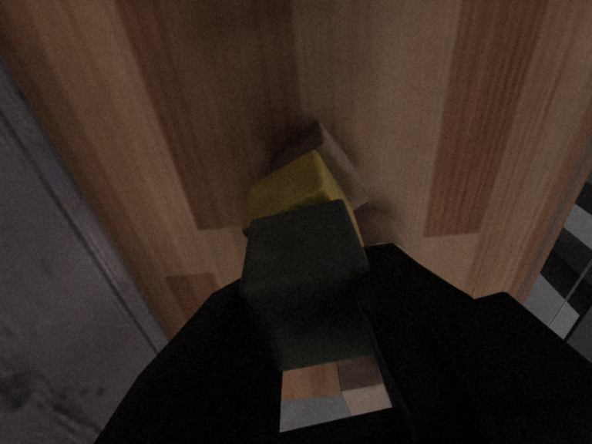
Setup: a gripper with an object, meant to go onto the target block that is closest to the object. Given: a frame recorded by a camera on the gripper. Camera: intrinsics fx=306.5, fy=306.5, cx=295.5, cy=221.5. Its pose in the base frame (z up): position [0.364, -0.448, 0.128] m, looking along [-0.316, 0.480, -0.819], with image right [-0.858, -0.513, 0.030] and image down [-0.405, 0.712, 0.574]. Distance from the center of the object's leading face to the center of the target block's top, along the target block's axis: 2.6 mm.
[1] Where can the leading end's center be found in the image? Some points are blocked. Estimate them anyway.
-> (306, 249)

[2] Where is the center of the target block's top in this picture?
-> (305, 243)

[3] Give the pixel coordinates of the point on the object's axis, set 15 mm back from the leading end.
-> (310, 283)

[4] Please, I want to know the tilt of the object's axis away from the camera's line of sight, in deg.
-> 35.4

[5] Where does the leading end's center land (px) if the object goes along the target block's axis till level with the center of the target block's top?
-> (305, 243)

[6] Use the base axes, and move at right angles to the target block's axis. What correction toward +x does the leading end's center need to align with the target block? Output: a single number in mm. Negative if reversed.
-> 0.0

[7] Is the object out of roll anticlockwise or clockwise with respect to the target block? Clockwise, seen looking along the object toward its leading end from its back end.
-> Clockwise

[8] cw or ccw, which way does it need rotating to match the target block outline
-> ccw

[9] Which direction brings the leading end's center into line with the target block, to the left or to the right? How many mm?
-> 0.0 mm

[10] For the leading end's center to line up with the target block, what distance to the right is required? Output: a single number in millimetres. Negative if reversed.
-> 0.0

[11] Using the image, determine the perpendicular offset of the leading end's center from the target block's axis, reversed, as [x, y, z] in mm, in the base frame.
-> [0.0, 0.0, 0.0]

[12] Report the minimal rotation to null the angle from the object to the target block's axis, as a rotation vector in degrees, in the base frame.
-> [-4, -2, 0]

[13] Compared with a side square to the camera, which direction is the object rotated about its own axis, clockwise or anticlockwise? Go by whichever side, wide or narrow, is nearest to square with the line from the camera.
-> Anticlockwise

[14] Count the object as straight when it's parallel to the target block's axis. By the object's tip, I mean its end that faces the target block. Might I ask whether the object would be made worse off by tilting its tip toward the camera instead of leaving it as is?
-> No

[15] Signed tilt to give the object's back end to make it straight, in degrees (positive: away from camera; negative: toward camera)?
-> +4.9°

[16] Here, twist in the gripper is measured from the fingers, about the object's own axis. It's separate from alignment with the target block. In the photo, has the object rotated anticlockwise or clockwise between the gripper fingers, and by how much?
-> It has rotated 5.7° clockwise between the fingers.

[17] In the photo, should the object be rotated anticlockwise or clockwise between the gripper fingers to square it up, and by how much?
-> It should be rotated 5.7° anticlockwise between the fingers.
